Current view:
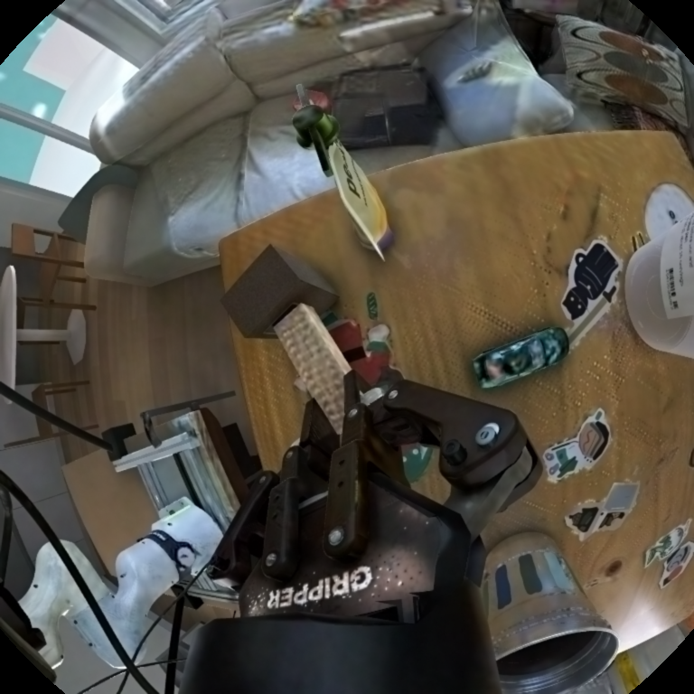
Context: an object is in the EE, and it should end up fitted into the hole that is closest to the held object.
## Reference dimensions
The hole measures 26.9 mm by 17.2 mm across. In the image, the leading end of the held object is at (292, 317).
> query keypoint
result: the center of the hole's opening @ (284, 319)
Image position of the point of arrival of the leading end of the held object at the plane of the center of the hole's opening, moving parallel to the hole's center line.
(286, 308)

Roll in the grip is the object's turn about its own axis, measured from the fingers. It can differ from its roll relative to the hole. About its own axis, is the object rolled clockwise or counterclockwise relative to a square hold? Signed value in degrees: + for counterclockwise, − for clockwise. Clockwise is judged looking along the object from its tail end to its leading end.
2

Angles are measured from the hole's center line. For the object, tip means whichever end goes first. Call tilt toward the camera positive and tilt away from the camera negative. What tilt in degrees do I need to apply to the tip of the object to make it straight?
+5°

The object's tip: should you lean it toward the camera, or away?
toward

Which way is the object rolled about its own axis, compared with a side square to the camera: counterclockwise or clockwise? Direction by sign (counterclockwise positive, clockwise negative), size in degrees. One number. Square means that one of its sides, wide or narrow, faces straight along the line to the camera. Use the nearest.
23

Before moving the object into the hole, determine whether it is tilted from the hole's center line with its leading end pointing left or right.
Right

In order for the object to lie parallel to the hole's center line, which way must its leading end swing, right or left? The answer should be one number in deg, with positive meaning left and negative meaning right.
7

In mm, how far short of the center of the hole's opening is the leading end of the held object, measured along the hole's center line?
7.1 mm

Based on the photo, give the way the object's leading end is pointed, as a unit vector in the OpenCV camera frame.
[-0.52, -0.81, 0.27]

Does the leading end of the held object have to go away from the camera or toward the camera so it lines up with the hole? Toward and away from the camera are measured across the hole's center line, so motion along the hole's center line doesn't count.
Away

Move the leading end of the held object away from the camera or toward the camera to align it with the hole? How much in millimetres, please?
Away, 12.2 mm
